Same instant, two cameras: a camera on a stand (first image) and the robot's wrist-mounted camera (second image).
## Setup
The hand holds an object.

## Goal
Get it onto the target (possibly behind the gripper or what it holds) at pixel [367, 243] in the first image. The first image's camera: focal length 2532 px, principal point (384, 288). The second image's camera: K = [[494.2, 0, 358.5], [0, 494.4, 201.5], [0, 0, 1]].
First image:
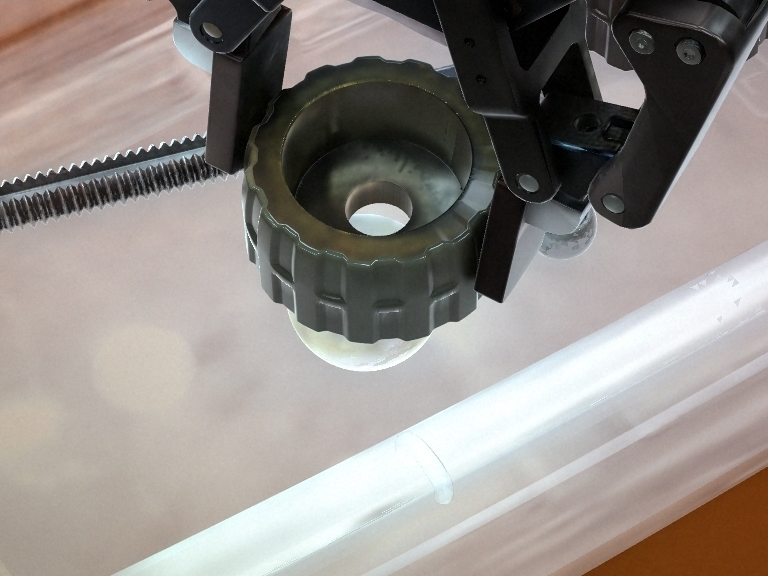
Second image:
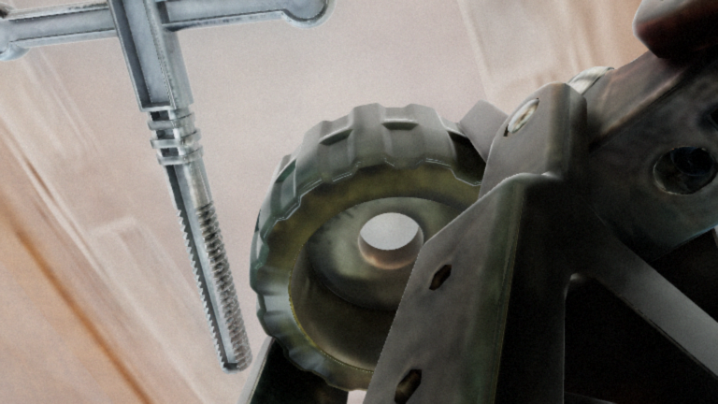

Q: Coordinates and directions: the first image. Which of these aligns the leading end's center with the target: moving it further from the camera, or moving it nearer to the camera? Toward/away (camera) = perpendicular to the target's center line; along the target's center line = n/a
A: nearer
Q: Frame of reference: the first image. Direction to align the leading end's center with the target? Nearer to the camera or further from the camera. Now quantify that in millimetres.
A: nearer, 1 mm
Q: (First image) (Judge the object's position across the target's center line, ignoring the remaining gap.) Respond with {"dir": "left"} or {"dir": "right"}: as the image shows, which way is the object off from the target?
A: {"dir": "right"}
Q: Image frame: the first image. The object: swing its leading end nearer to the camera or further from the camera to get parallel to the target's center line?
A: nearer
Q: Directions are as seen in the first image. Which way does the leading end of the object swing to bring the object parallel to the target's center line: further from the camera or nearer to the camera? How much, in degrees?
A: nearer, 6 deg
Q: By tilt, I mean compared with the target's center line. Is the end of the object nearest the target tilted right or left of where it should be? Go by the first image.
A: right
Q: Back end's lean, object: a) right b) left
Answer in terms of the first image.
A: b
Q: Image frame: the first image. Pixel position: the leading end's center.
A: (379, 232)
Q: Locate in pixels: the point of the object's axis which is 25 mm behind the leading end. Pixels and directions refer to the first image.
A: (377, 168)
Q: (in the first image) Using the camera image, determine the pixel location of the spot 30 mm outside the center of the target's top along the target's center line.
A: (371, 155)
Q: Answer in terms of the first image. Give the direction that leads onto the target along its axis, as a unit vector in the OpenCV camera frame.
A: [-0.04, 0.62, 0.78]
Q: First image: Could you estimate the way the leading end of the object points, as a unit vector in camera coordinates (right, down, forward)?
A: [0.02, 0.54, 0.84]
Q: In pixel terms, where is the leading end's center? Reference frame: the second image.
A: (388, 221)
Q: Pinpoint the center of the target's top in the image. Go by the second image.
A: (388, 226)
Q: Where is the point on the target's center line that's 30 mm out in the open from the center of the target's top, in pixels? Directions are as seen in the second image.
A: (384, 288)
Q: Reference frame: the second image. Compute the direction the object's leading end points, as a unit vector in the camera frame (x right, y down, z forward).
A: [-0.01, -0.44, 0.90]
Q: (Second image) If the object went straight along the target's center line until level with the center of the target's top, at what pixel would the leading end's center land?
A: (388, 216)
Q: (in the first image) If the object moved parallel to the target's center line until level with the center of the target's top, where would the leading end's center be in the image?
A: (379, 241)
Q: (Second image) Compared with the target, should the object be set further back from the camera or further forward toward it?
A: Further back
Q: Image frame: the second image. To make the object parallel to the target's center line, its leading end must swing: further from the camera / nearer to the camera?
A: further
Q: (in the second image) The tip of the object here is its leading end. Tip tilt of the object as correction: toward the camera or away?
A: As correction, the tip should be tilted 4° away from the camera.
